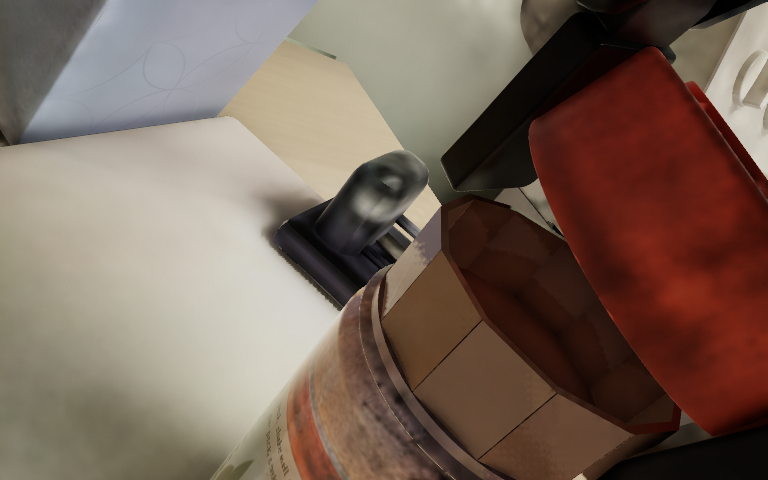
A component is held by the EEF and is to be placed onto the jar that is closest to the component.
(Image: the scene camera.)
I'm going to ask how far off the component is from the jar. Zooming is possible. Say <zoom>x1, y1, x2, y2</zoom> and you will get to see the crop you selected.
<zoom>298, 10, 768, 480</zoom>
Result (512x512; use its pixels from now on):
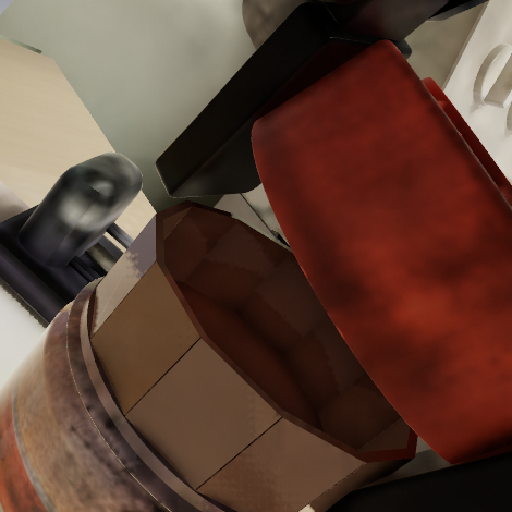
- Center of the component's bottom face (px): [364, 278]
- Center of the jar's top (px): [288, 314]
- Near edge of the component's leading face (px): [331, 322]
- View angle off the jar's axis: 68°
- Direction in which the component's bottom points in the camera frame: [-0.72, 0.50, 0.48]
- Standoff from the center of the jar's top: 10 mm
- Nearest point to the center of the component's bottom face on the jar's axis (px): [337, 267]
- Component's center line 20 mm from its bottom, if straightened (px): [478, 174]
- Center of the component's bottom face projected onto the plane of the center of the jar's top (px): [315, 323]

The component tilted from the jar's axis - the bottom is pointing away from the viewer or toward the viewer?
Toward

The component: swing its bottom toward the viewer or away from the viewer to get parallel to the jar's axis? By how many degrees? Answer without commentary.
Away, 4°

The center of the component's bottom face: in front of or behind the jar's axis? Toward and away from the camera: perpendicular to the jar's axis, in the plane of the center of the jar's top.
Behind

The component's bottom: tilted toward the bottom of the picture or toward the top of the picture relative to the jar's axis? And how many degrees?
Up, 15°

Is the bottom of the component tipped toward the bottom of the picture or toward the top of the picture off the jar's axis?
Up

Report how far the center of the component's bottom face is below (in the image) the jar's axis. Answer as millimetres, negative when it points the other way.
+4

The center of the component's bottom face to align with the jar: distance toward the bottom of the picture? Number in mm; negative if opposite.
-4
